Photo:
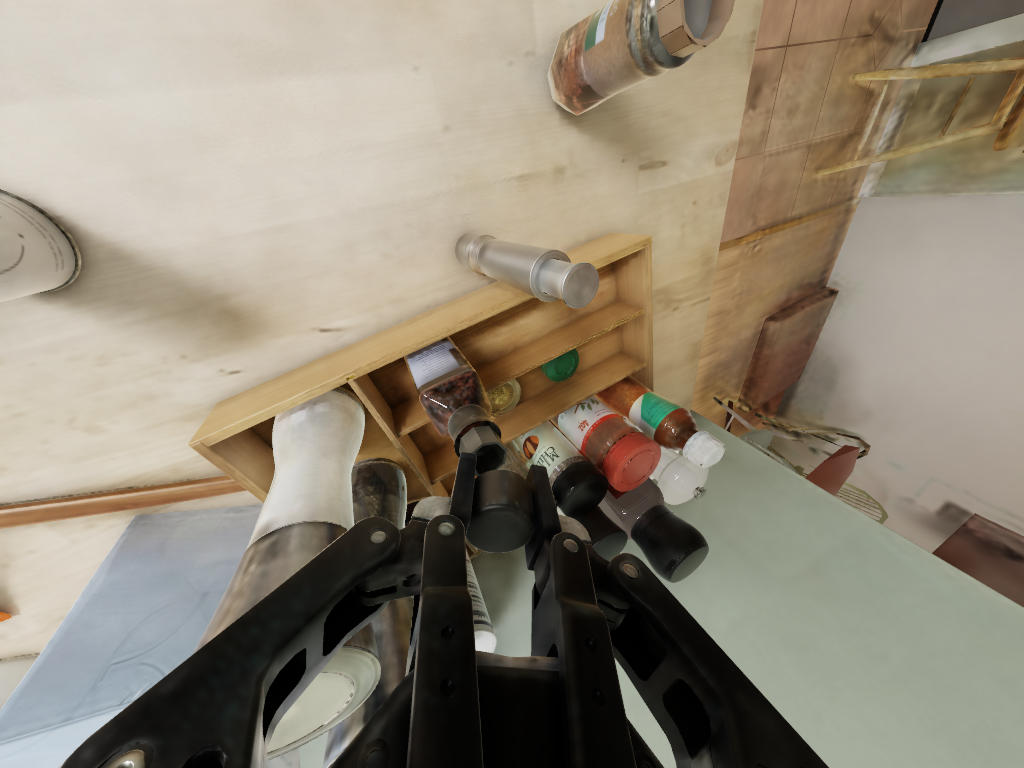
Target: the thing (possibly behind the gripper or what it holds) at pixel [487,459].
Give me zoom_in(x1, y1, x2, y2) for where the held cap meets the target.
zoom_in(420, 420, 560, 560)
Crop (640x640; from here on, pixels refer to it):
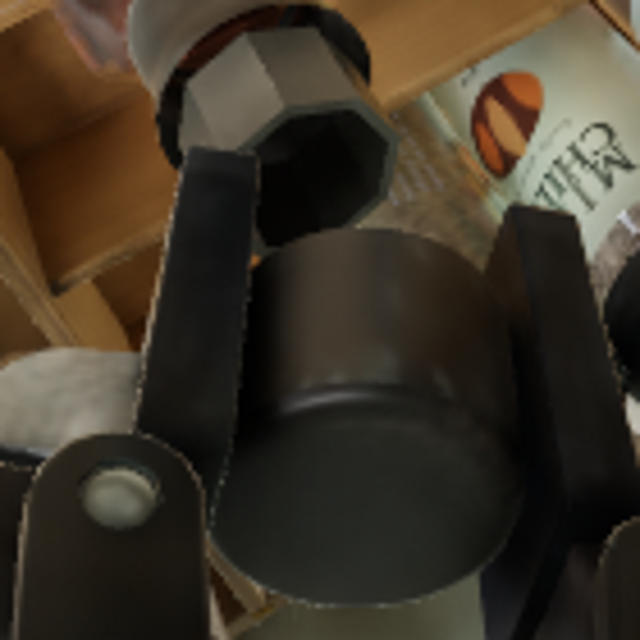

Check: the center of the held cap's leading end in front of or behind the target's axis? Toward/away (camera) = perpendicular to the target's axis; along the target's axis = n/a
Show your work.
Leading end at [363, 335], target at [309, 179]
Gap along the axis ≈ 24.8 mm
Pushed straight on, it lands at [275, 167]
Its miss has a component of 27.7 px toward the viewer
Scale that way ≈ 6.62 px/mm
Offset = 27.7 / 6.62 = 4.2 mm
Answer: in front

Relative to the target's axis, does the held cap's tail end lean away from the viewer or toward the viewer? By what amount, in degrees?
9° toward

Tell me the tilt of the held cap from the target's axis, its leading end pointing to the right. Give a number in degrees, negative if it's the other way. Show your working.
Leading end at [363, 335]
10 mm back along its center line: [362, 425]
If it were straight, that would be at [406, 418]
The difference has a component of 42.0 px to the left
At about 11.78 px/mm, that's 42.0 / 11.78 = 3.6 mm
Its tail end leans asin(3.6 / 10) = 21° that way, so its leading end points to the right
Answer: +21

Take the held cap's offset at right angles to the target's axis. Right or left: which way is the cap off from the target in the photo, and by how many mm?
Left, 2.6 mm

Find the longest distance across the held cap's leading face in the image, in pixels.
286

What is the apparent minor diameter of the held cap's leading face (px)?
207

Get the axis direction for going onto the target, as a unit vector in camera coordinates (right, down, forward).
[-0.41, -0.44, 0.80]

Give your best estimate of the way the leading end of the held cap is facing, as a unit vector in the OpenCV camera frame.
[-0.03, -0.46, 0.89]
